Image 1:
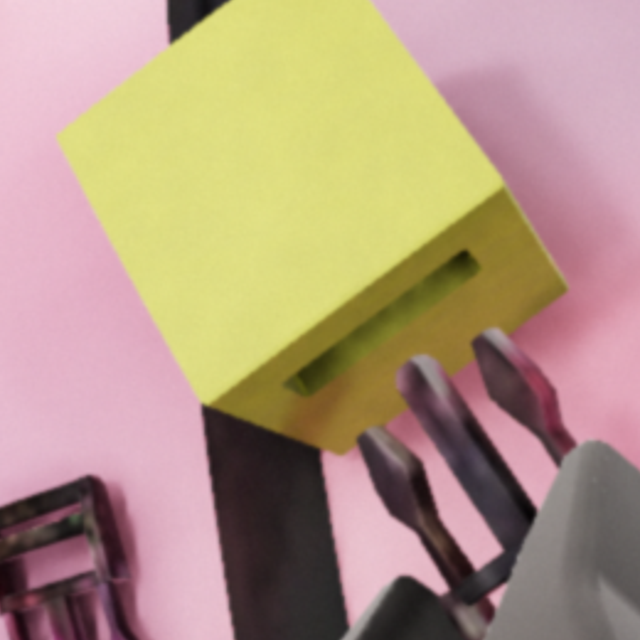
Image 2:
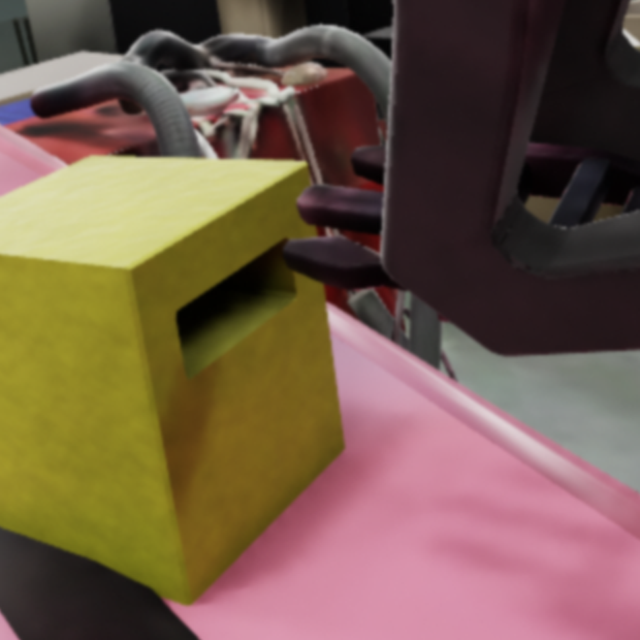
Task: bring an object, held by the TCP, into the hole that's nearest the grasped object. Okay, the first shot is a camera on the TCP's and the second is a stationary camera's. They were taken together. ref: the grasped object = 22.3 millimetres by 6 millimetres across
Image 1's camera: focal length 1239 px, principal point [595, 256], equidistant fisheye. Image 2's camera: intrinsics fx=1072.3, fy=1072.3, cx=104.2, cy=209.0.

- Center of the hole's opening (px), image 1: [383, 326]
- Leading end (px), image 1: [410, 363]
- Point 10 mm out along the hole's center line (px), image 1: [431, 398]
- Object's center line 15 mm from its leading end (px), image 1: [494, 491]
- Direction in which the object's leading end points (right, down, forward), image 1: [-0.56, -0.79, 0.24]
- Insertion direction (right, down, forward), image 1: [-0.58, -0.76, 0.30]
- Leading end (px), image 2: [304, 203]
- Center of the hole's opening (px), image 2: [240, 304]
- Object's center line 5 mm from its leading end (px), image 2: [343, 208]
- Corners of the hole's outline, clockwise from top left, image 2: [174, 312], [288, 235], [297, 297], [186, 381]
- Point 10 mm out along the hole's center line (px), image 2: [312, 313]
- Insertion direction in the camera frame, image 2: [-0.75, -0.05, 0.65]
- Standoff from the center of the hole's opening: 9.7 mm
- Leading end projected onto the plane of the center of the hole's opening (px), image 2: [233, 199]
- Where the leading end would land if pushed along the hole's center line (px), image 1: [359, 287]
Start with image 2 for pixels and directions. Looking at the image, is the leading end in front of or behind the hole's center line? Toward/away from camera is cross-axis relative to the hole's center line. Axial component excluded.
In front
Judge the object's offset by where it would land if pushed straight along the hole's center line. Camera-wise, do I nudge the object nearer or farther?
farther
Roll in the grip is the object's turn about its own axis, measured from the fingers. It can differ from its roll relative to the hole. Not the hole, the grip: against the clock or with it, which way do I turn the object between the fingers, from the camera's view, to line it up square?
with
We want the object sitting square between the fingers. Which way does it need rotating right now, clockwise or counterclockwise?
It needs rotating clockwise, by 2°.
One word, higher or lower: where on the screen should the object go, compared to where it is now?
lower
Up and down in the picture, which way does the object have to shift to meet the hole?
Down
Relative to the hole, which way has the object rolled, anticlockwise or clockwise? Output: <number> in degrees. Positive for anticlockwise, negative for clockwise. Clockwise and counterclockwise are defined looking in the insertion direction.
21
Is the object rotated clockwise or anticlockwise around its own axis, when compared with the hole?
Anticlockwise
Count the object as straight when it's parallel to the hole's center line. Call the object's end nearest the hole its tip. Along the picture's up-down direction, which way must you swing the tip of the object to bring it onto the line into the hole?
Downward
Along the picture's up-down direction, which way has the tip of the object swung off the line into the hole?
Upward
